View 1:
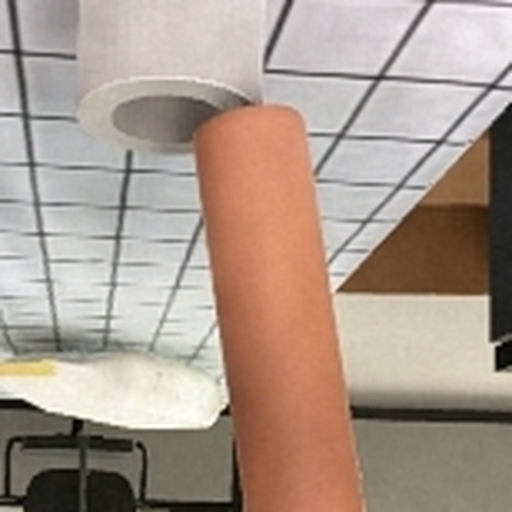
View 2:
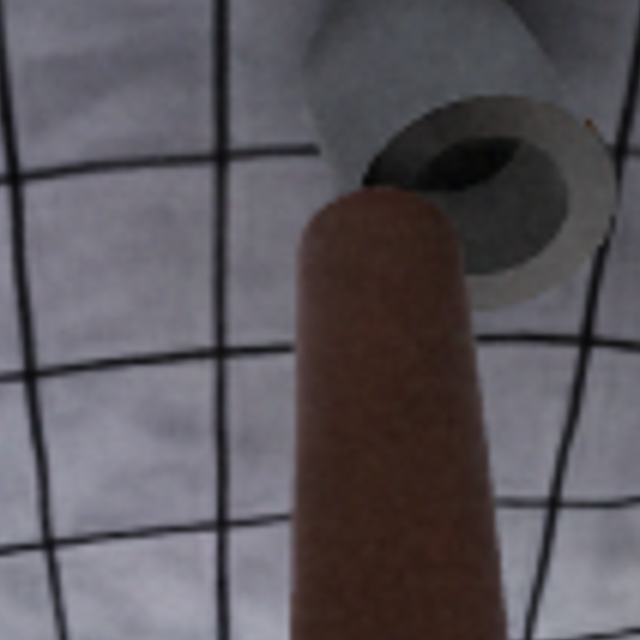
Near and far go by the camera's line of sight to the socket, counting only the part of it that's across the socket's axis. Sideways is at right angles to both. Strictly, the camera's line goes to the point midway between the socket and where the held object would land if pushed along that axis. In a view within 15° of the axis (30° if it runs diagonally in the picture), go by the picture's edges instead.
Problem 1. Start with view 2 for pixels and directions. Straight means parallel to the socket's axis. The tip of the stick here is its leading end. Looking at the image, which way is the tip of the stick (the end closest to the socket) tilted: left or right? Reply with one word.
right
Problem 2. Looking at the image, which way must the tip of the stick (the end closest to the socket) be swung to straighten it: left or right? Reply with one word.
left
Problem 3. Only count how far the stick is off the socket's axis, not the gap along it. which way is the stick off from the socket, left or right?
left
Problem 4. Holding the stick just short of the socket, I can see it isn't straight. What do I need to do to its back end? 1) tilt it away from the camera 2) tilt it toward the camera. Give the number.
1
